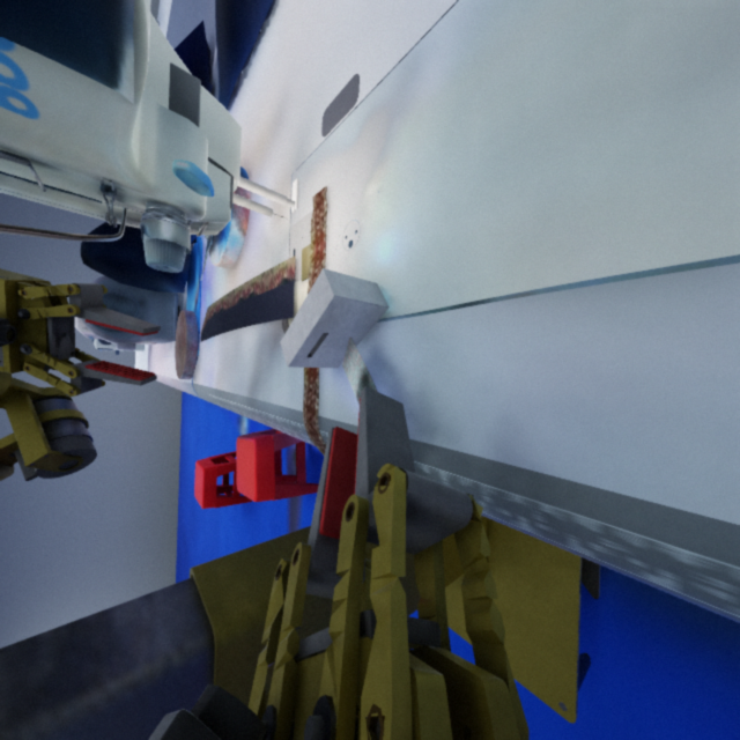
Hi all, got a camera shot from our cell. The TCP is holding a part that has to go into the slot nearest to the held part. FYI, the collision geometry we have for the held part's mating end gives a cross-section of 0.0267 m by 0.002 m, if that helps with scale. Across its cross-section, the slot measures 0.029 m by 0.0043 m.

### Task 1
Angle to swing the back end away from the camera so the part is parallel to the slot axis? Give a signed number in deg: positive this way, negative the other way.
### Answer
14
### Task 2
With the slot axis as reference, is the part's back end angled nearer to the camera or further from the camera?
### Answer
nearer
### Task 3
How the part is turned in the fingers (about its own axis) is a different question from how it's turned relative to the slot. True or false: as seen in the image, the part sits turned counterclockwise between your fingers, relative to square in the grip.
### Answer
True
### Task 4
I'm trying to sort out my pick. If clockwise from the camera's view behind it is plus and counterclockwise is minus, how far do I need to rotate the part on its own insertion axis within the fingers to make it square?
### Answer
16°
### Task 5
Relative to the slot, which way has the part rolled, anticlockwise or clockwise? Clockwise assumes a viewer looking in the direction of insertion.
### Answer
anticlockwise
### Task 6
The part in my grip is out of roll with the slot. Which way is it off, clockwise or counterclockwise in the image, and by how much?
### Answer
Counterclockwise, by 14°.
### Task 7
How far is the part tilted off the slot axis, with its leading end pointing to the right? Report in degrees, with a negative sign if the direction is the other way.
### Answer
1
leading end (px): [346, 351]
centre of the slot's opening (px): [317, 345]
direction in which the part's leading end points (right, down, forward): [-0.30, -0.71, 0.64]
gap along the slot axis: 13.2 mm
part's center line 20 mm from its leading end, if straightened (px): [356, 375]
